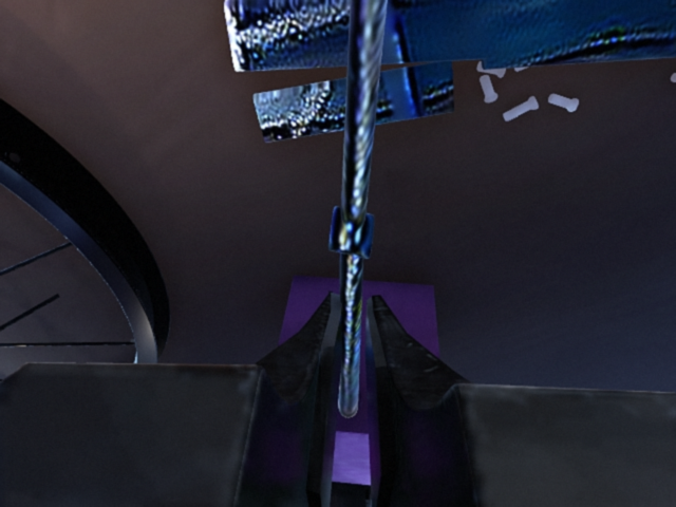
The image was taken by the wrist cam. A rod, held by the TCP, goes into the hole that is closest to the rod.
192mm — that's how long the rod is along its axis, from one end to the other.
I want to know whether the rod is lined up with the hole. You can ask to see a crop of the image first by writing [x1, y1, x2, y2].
[290, 360, 400, 470]
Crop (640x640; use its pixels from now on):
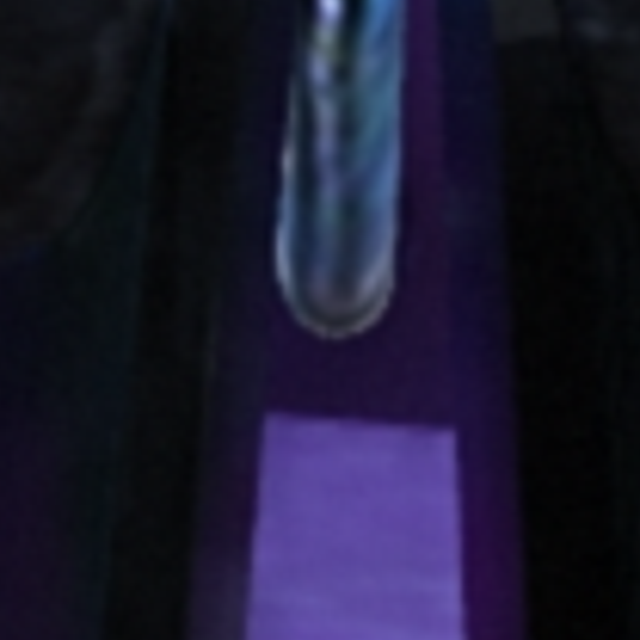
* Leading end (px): [336, 274]
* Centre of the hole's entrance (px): [342, 230]
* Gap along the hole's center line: 5 mm
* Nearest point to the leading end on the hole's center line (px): [345, 190]
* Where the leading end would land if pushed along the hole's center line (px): [334, 313]
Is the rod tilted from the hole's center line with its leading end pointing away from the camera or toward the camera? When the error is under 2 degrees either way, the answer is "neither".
neither
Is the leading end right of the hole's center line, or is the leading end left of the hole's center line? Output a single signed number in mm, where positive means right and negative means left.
0
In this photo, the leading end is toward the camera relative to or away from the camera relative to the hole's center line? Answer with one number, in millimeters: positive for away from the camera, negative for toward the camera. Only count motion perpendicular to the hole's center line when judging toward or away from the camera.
-6
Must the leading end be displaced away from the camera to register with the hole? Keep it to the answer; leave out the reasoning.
Yes
